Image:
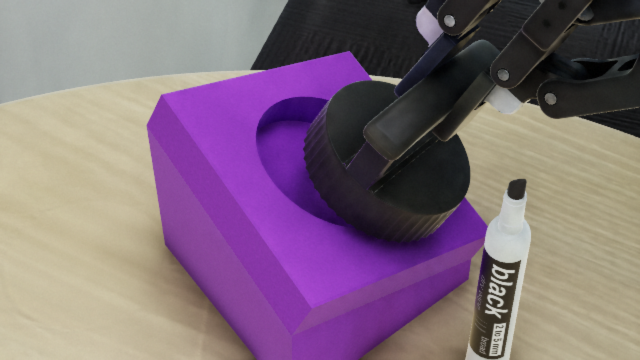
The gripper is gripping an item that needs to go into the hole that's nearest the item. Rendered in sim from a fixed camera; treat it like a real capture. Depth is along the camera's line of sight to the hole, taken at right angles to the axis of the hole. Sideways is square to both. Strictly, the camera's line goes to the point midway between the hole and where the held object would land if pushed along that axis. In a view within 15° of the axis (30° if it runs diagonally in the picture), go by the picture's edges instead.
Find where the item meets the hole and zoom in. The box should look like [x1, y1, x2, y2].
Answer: [200, 10, 550, 360]
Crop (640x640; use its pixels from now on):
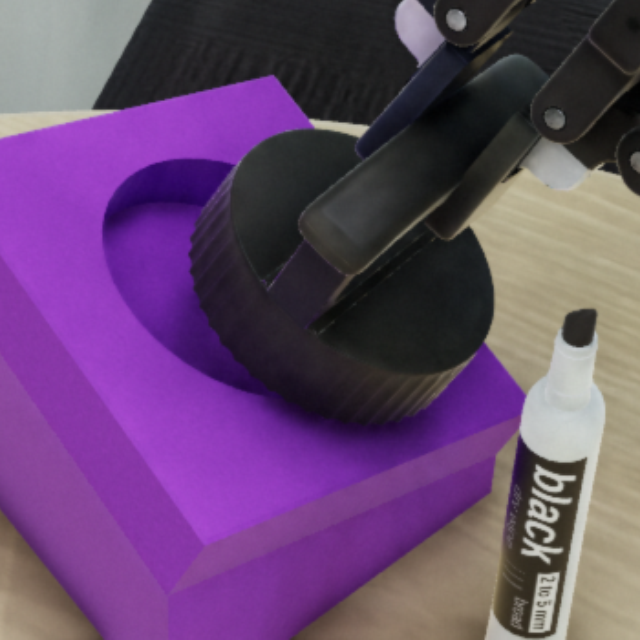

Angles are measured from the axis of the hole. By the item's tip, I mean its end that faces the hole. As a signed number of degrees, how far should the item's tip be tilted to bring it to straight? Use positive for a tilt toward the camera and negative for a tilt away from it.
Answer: +2°

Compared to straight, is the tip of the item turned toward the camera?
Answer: No

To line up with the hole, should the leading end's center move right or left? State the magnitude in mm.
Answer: left, 18.0 mm

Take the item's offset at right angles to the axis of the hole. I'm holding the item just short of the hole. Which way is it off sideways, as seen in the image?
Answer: Right.

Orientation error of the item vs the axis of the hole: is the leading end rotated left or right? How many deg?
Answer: left, 3°

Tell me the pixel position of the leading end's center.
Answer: (322, 299)

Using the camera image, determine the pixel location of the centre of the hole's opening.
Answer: (244, 274)

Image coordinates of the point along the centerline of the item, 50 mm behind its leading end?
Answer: (432, 167)

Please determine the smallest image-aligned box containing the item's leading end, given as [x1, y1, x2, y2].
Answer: [187, 179, 449, 426]

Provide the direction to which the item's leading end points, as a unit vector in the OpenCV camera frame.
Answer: [-0.44, 0.56, 0.70]

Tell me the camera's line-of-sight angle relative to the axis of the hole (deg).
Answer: 49°

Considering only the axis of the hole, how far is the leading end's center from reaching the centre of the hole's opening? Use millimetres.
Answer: 5.1 mm

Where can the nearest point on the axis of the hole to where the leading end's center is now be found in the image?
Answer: (254, 260)

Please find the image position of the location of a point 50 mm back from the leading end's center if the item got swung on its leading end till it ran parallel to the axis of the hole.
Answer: (424, 156)

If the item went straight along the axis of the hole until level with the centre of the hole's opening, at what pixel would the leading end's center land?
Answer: (312, 312)

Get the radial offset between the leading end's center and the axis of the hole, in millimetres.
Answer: 18.1 mm
